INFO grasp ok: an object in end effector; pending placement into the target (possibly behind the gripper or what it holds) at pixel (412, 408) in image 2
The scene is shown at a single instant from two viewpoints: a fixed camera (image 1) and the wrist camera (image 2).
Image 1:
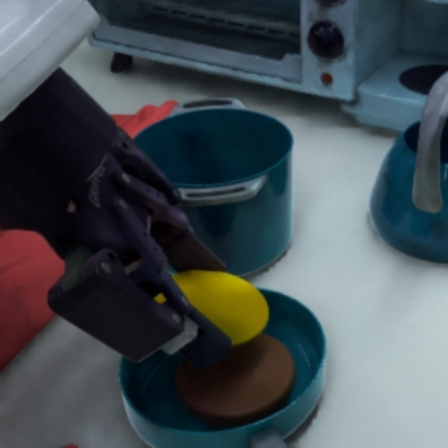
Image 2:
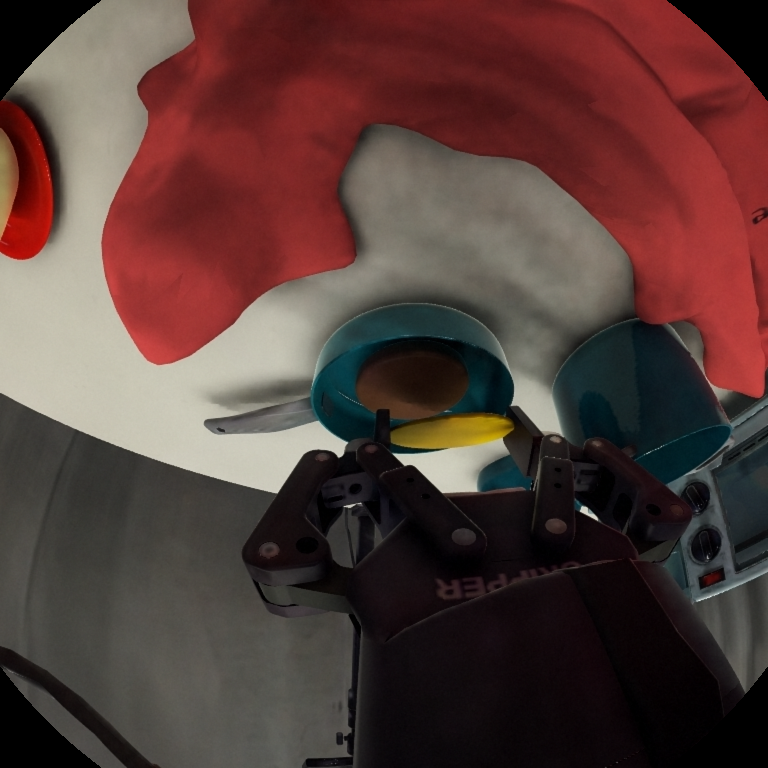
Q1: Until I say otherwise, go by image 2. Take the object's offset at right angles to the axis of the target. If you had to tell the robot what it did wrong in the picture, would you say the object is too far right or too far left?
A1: I'd say it's too far right.
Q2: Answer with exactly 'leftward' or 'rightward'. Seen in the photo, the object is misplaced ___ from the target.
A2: rightward
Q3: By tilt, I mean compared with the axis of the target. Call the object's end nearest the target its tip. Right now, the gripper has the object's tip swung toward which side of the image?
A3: Right
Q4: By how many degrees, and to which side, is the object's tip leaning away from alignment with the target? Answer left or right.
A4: 2 degrees, right
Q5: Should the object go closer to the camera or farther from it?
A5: Farther
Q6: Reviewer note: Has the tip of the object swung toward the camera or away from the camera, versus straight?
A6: The tip has swung 15° toward the camera.
